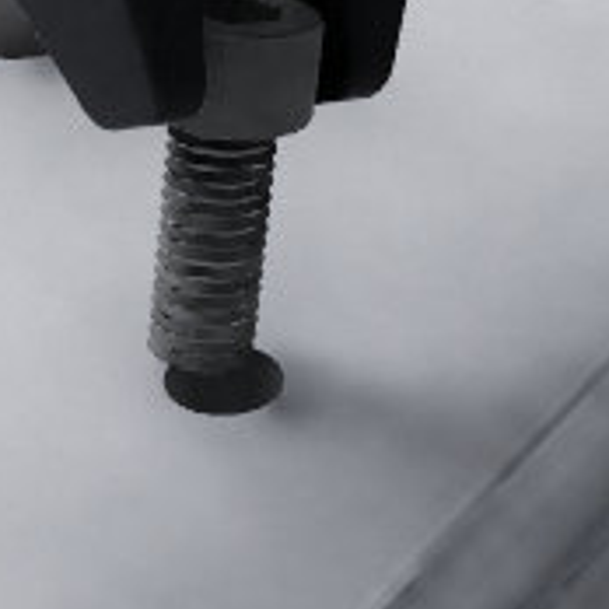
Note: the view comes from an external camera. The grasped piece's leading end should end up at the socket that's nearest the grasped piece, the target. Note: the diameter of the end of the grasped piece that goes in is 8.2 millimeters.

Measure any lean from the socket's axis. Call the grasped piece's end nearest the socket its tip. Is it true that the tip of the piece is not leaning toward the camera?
No
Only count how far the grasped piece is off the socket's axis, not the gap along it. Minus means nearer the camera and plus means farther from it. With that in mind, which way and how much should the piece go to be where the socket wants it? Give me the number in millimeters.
-2 mm
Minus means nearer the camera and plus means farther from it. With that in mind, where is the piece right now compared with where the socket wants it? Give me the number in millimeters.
+2 mm
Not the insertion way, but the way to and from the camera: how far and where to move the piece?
2 mm closer to the camera
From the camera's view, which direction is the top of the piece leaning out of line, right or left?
Right
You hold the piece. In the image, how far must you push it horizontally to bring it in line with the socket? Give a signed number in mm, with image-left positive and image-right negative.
-2 mm
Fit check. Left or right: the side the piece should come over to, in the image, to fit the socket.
Right
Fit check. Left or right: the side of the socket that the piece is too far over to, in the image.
Left
